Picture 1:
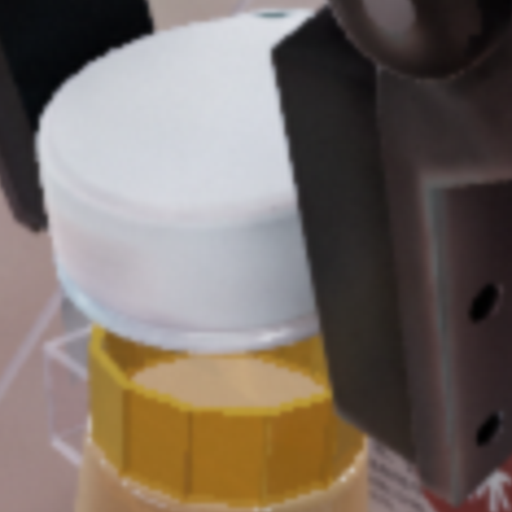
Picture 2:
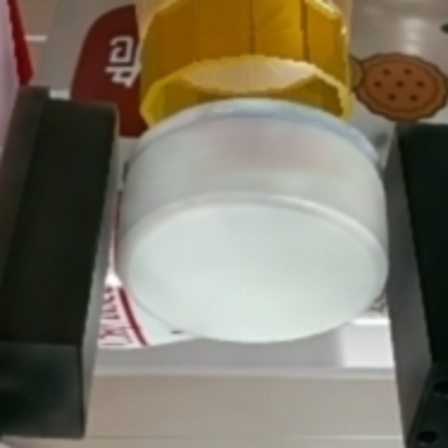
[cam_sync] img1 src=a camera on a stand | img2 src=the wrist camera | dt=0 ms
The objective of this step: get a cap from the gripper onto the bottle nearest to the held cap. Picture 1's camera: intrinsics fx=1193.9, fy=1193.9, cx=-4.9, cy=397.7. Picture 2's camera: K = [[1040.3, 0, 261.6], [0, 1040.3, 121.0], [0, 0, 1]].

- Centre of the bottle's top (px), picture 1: (229, 334)
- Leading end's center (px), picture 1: (229, 238)
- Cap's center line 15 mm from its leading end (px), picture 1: (221, 121)
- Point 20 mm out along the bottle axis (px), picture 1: (239, 175)
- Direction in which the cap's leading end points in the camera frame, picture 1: [0.19, 0.71, 0.67]
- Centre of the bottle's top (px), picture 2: (247, 111)
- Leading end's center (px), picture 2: (253, 182)
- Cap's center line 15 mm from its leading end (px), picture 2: (252, 267)
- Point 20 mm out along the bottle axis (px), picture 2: (249, 230)
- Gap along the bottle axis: 12.3 mm
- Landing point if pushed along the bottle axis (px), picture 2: (251, 111)
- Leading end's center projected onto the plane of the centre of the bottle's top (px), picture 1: (224, 332)
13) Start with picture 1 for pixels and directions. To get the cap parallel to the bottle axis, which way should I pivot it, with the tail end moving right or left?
Right
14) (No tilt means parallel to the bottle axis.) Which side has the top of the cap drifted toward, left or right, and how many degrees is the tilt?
Left, 6°
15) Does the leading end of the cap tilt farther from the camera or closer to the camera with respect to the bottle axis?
Farther
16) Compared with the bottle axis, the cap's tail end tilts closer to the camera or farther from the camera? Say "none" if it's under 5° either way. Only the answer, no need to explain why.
Closer
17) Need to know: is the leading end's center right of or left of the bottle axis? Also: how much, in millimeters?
Left, 0.7 mm
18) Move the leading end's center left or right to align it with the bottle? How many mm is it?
Right, 0.7 mm
